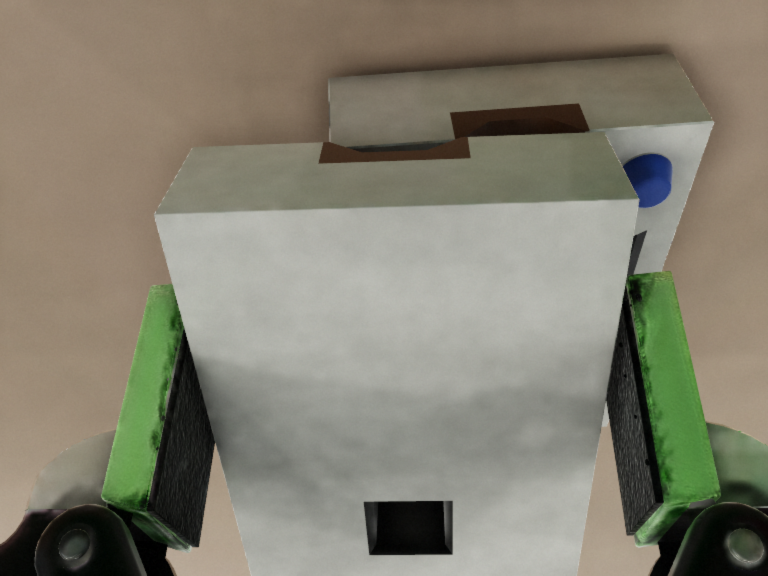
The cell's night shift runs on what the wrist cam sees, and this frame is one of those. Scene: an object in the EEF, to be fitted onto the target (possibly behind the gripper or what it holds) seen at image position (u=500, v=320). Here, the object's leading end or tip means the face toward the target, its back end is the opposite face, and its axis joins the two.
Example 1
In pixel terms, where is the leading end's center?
(406, 372)
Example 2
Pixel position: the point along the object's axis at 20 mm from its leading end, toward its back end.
(405, 449)
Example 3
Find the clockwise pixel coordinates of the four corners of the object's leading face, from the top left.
(191, 146), (605, 131), (554, 528), (276, 530)
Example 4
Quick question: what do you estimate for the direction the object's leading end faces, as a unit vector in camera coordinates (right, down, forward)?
[0.03, -0.58, 0.81]
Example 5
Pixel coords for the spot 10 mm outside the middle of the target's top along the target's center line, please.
(508, 356)
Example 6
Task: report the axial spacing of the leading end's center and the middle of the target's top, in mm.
17 mm
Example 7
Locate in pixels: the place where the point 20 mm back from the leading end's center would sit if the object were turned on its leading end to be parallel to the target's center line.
(415, 463)
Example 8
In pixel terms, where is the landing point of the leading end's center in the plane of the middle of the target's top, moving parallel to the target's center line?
(400, 308)
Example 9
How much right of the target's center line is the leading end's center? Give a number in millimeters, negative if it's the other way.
-21
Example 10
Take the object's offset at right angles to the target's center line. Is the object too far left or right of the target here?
left
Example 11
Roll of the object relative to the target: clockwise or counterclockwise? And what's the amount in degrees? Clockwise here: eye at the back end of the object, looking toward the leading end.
0°
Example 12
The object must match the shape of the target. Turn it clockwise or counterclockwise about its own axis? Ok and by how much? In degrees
0°
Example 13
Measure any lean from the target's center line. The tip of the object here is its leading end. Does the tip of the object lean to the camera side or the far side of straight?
It leans to the far side, by 14°.
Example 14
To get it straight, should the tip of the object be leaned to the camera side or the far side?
Lean it 14° to the camera side.
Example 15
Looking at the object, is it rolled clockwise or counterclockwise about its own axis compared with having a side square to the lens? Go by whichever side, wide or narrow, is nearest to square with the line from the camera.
counterclockwise
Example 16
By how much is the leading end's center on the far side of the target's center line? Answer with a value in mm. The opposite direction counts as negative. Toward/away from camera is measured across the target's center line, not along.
-9
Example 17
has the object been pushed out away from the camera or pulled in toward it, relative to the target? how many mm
pulled in toward the camera, 9 mm
